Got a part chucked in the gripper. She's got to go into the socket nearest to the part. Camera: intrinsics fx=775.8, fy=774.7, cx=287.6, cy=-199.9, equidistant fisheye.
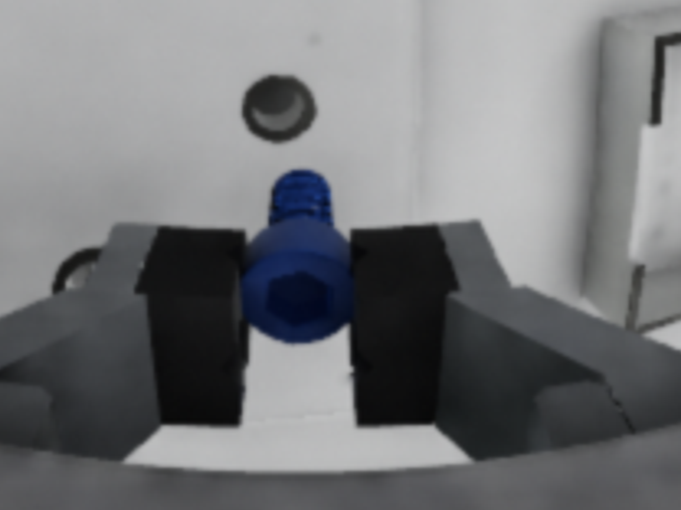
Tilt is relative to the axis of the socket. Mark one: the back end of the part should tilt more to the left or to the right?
right
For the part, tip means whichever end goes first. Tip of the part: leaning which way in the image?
Right
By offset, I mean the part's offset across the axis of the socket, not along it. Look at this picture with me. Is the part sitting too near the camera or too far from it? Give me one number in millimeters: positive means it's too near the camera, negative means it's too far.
-3.6 mm
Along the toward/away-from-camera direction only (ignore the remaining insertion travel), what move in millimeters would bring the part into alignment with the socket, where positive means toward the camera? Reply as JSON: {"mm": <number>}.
{"mm": 3.6}
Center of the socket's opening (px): (278, 109)
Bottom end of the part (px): (301, 193)
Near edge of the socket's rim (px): (270, 86)
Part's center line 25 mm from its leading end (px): (298, 282)
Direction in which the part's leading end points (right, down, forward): [0.03, 0.08, 1.00]
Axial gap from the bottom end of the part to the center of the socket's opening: 28.2 mm
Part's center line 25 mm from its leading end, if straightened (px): (333, 279)
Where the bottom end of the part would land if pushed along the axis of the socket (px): (278, 130)
